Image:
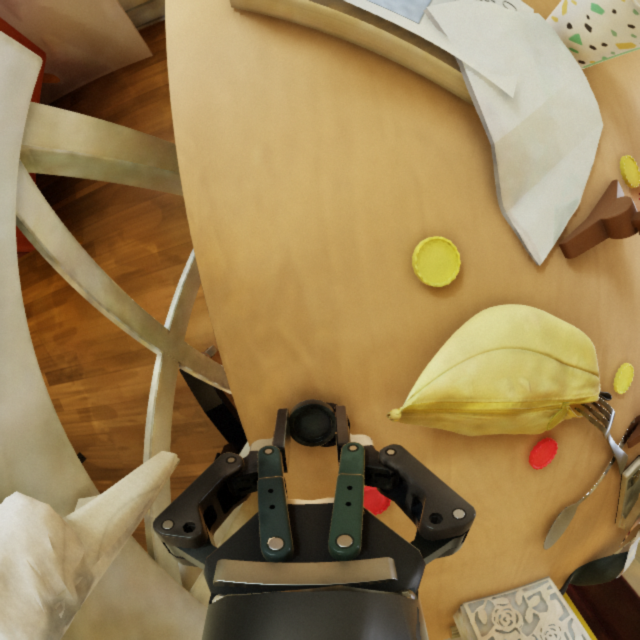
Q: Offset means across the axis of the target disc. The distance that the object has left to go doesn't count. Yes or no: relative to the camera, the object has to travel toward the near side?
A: No

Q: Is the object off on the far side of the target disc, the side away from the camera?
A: No

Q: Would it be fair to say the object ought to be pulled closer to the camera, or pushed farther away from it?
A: pushed

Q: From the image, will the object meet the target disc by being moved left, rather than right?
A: No
